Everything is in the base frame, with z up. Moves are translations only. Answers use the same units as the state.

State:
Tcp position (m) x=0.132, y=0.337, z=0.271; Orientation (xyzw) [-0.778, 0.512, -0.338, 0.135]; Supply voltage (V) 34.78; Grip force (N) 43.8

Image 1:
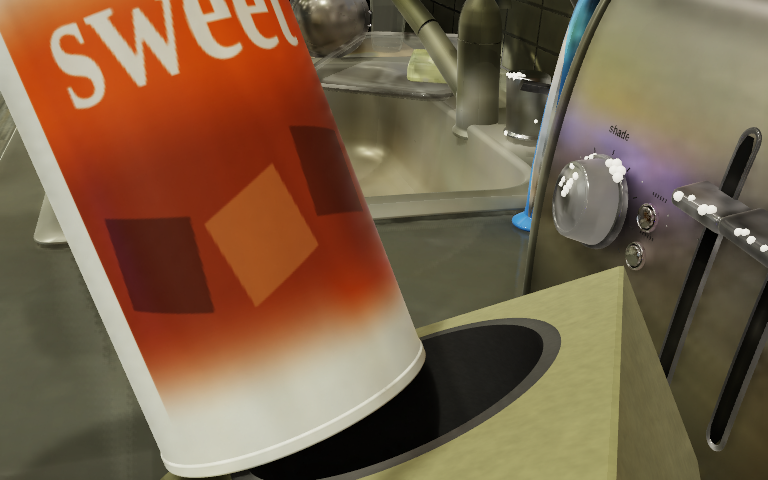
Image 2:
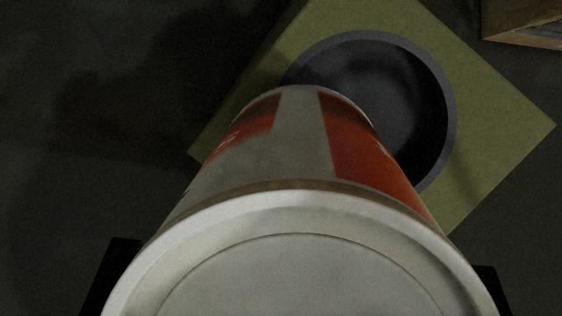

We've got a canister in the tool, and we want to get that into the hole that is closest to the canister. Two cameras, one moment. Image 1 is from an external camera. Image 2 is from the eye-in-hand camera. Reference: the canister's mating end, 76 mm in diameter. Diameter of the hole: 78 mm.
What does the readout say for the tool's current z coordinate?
0.271

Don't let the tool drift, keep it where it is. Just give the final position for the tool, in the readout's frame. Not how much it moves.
x=0.132, y=0.337, z=0.271
